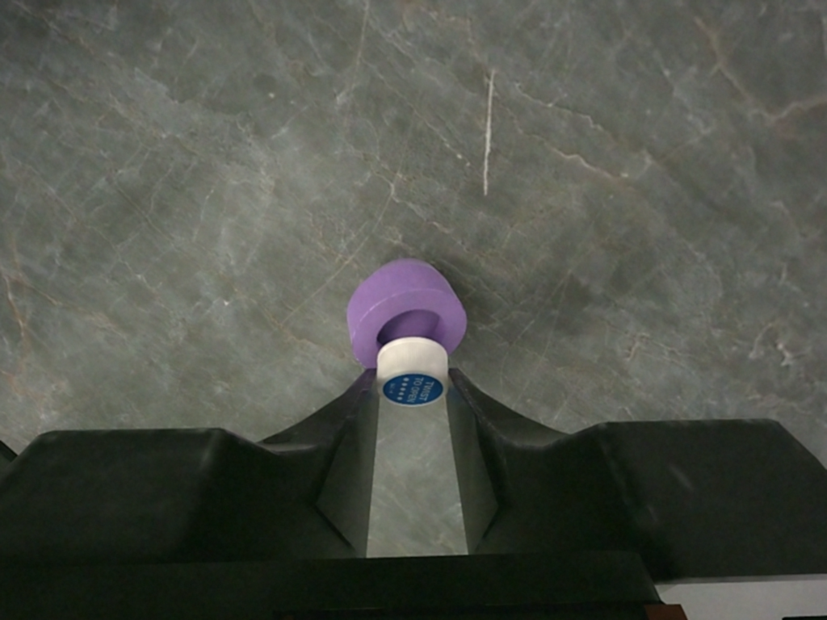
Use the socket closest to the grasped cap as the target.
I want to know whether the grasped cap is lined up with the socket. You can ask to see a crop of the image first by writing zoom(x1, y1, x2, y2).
zoom(340, 260, 490, 410)
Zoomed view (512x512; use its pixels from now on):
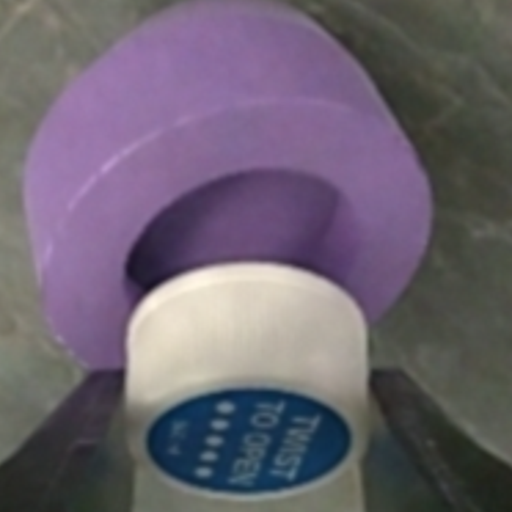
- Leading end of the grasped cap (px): [246, 337]
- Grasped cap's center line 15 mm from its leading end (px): [249, 439]
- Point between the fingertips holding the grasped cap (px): [245, 340]
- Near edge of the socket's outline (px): [213, 178]
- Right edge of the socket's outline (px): [359, 221]
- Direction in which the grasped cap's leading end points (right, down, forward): [-0.02, -0.72, 0.69]
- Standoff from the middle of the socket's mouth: 8.7 mm
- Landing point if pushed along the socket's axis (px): [229, 290]

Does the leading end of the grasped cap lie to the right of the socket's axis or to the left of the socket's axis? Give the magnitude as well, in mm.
Left, 3.1 mm

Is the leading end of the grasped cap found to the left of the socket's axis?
Yes

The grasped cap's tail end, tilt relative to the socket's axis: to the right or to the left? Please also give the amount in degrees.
Left, 15°

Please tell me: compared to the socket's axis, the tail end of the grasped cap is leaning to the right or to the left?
Left

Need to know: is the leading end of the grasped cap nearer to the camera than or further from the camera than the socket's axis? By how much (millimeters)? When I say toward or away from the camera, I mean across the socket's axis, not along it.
Further, 3.8 mm

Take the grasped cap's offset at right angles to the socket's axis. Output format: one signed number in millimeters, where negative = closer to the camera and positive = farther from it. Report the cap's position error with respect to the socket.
3.8
